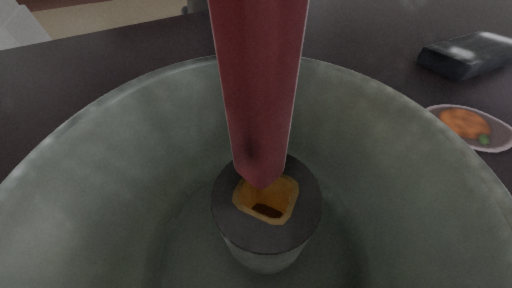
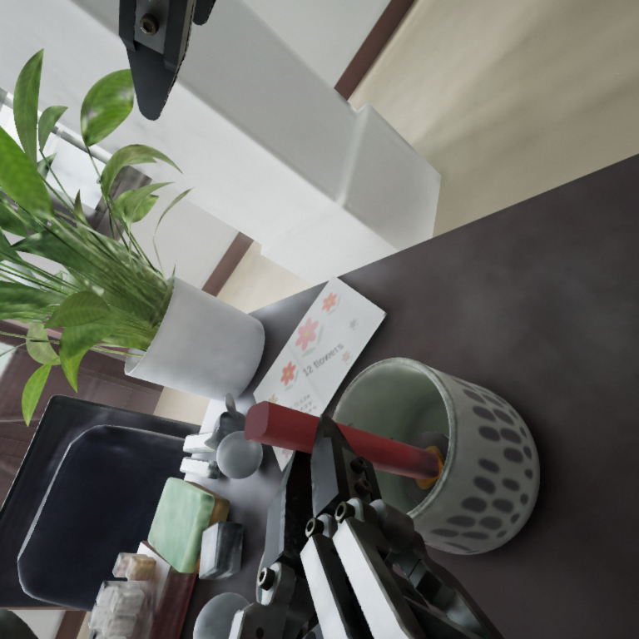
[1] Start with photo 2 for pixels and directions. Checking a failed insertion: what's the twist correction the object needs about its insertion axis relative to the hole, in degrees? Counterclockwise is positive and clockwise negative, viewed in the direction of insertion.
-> 20.3°

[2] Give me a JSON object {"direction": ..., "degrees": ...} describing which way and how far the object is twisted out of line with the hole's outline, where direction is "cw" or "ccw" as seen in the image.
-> {"direction": "cw", "degrees": 20.3}

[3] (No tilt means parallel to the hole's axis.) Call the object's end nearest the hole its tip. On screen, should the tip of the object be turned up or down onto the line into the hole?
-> down

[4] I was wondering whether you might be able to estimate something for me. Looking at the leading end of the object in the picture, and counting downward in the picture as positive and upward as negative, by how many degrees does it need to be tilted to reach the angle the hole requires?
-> +1.8°

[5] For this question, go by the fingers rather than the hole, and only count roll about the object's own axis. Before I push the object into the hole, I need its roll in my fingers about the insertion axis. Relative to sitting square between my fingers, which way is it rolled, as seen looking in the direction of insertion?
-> Clockwise

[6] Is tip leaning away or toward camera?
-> away

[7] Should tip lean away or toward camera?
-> toward

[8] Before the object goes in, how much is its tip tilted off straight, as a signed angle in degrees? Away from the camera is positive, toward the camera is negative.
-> +2.9°

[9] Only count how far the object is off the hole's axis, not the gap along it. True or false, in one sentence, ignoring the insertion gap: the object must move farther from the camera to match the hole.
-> True, it must move farther from the camera.

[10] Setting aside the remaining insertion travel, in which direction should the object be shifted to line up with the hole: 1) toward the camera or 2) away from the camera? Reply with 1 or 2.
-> 2
